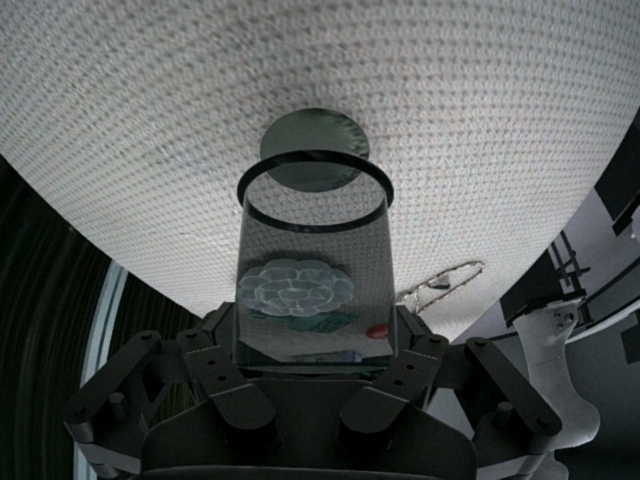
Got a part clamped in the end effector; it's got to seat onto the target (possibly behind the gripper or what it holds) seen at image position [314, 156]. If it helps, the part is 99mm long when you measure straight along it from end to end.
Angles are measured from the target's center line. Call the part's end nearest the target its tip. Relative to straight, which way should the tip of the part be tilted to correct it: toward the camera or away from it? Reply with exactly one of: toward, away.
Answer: away
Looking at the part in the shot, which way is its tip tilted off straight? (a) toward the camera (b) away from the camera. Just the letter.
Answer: a
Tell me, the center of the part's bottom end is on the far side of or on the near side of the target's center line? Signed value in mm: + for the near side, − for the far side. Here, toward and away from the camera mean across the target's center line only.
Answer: 6.6
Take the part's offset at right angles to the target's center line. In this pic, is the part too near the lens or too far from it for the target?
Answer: Too near
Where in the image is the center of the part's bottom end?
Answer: (314, 195)
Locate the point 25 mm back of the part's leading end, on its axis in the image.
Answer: (314, 234)
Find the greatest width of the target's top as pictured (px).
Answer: 110
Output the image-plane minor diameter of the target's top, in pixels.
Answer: 82
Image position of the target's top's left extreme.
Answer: (259, 158)
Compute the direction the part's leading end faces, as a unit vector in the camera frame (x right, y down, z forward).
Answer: [0.00, -0.93, 0.37]
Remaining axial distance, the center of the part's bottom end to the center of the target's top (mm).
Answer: 43.4 mm
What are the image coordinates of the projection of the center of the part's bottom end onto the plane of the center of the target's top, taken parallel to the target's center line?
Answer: (314, 149)
